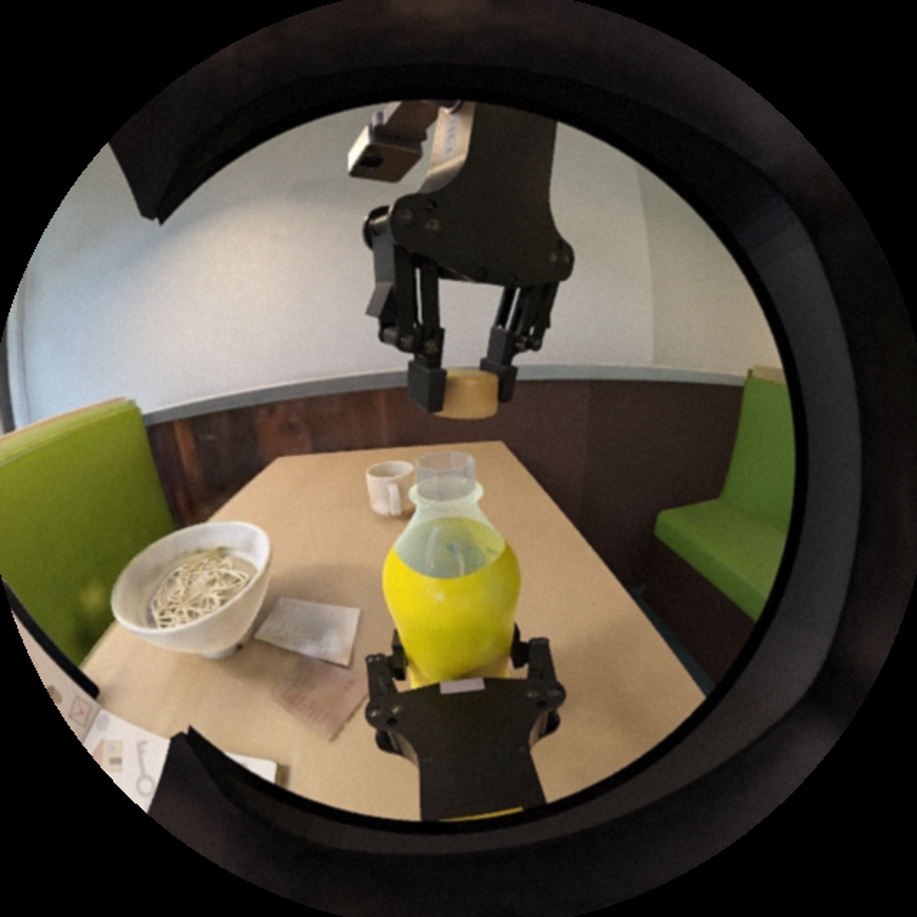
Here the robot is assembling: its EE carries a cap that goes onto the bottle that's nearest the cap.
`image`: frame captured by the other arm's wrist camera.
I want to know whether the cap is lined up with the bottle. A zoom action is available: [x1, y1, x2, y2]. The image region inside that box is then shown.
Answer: [370, 340, 530, 500]
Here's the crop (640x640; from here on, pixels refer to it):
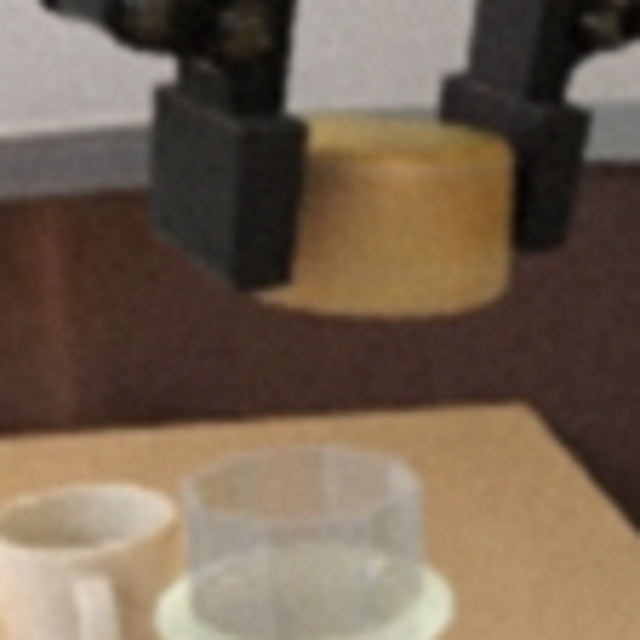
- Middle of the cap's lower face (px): (366, 277)

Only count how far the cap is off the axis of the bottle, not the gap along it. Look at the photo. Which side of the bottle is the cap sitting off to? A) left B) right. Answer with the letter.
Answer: B

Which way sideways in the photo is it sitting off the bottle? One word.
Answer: right
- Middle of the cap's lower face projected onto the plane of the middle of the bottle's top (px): (372, 435)
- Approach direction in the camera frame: [0.04, 0.95, 0.32]
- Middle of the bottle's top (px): (298, 482)

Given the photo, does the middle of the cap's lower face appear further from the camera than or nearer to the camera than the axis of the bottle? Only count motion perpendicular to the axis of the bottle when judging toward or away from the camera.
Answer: Further
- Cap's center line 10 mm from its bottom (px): (370, 190)

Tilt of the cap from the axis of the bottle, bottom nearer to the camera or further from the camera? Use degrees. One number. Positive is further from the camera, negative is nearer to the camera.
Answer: +5

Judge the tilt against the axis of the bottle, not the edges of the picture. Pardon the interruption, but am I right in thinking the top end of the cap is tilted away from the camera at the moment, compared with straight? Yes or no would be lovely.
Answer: No
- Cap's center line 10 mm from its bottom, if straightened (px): (363, 188)

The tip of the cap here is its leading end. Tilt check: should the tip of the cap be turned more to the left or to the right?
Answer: right
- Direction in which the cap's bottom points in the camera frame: [-0.04, 0.92, 0.40]
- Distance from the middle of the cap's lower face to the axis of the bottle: 17.8 mm
